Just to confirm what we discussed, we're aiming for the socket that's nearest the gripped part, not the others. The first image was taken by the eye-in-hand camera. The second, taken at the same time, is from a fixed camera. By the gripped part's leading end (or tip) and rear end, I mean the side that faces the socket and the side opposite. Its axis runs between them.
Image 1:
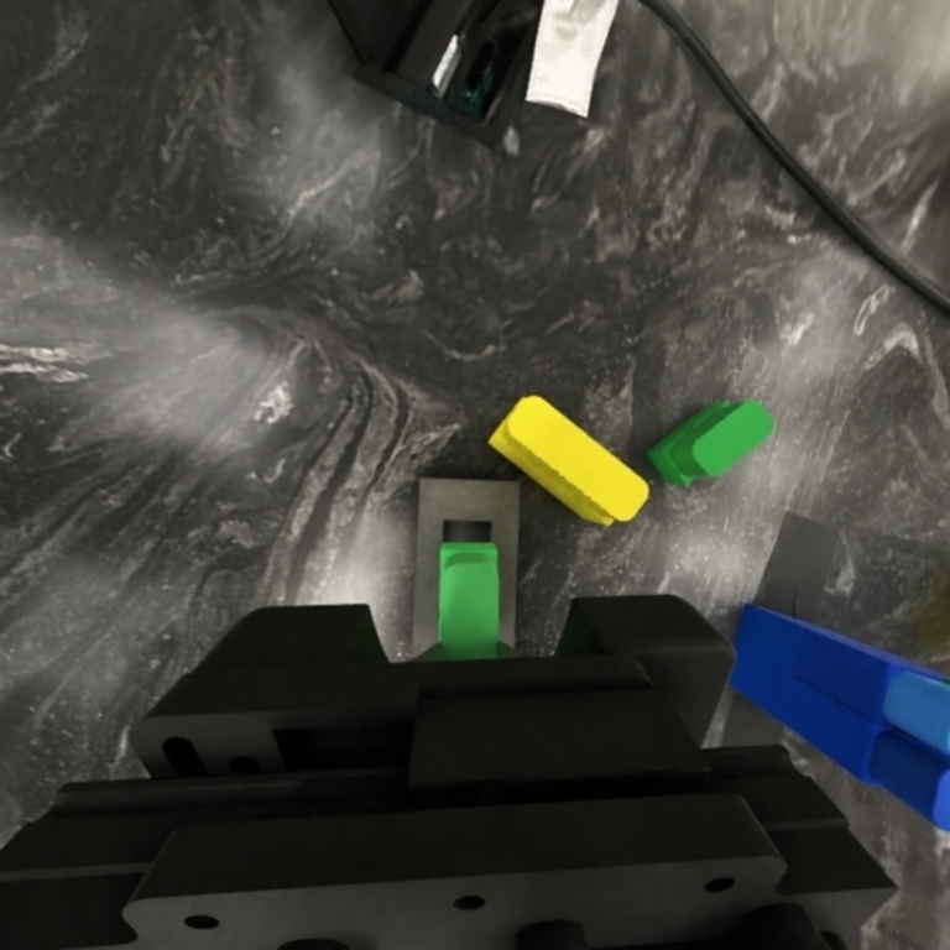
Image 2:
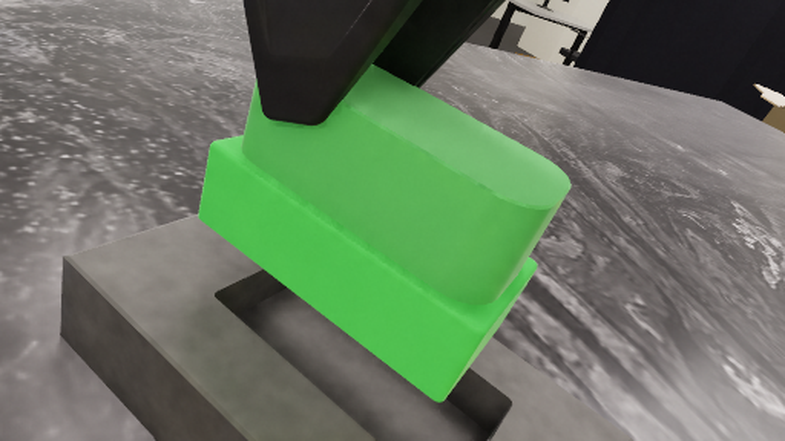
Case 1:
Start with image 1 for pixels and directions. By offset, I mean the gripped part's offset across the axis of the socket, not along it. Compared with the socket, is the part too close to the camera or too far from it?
Too far
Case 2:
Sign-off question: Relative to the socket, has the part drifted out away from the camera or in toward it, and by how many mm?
Out away from the camera, 10 mm
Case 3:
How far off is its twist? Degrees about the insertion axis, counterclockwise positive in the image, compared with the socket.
+2
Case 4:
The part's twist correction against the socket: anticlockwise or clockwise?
The twist correction is clockwise.
